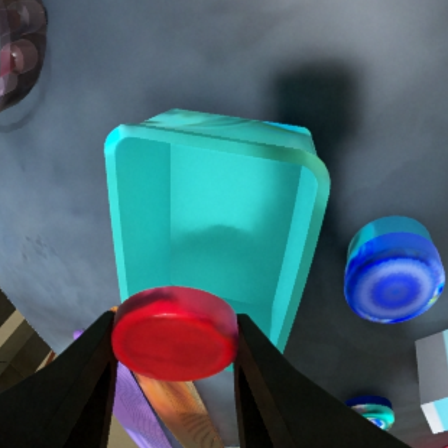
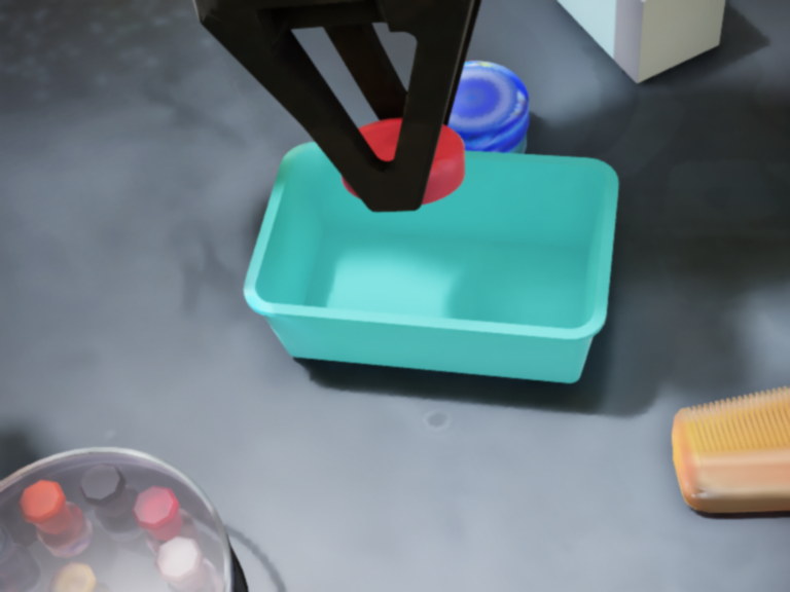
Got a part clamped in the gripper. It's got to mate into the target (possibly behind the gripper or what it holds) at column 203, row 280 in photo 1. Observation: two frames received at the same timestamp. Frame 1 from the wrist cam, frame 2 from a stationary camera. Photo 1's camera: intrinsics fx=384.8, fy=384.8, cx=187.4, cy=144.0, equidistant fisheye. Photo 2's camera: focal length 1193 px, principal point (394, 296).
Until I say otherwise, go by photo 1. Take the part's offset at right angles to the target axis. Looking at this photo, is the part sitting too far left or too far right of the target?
It's sitting too far left.

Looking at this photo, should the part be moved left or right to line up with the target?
It should be moved right.

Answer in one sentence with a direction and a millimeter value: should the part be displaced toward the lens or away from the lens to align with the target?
It should be displaced 6.0 mm away from the lens.

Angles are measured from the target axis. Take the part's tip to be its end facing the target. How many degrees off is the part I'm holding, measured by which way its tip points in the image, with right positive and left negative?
-18.3°

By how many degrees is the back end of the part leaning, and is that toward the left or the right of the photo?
18.3°, toward the right.
